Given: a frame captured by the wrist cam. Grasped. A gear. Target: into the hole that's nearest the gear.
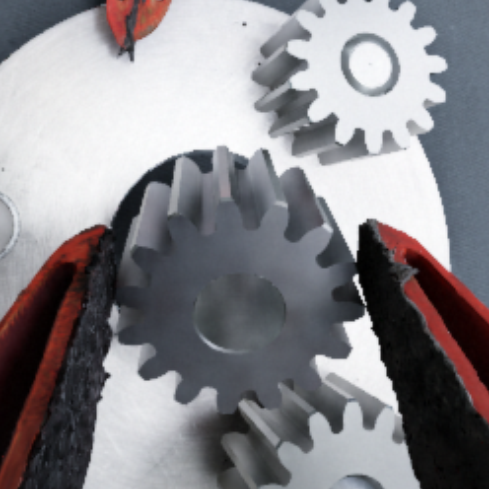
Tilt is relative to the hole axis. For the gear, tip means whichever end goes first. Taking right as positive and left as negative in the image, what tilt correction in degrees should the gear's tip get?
-12°

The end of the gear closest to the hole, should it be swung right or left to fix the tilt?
It should be swung left.

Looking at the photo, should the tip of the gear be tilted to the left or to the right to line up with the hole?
To the left.

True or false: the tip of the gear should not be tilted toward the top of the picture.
True

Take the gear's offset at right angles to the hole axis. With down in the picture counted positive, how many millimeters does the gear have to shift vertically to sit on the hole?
4.1 mm

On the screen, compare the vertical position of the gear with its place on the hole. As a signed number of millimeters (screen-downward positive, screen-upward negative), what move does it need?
+4.1 mm
